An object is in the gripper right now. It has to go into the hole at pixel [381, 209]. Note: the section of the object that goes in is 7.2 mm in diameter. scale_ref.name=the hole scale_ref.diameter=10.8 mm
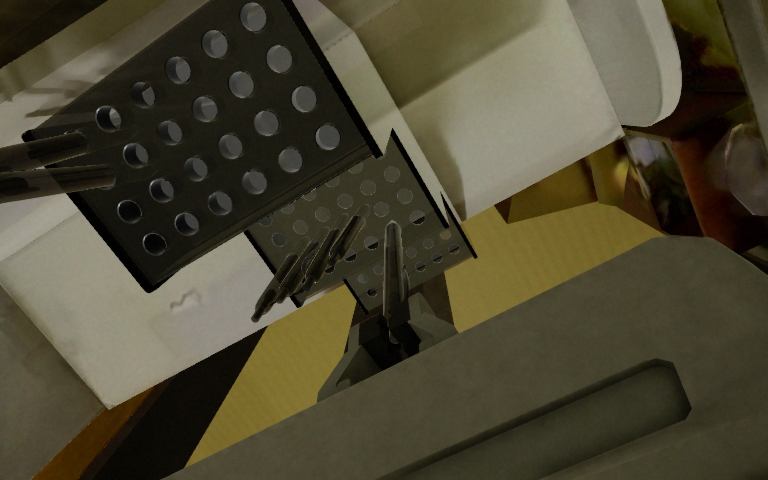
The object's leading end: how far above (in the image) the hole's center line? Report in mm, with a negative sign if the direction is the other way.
0.9
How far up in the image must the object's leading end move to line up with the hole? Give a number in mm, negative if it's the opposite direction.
-0.9
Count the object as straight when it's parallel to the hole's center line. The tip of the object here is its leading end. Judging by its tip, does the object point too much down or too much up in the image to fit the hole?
up
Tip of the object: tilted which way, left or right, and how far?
2.4° to the left
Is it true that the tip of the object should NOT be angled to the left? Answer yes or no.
yes
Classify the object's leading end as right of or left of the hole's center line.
right
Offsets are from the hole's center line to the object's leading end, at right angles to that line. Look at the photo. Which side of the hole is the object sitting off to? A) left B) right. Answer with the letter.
B
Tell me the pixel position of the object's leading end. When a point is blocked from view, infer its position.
(392, 222)
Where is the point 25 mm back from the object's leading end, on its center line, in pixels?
(393, 235)
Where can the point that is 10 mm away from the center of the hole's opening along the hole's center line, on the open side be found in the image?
(380, 213)
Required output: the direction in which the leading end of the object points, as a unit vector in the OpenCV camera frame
[0.01, -0.36, 0.93]
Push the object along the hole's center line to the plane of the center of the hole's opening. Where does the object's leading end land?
(394, 208)
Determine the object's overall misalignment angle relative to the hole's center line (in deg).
3.9
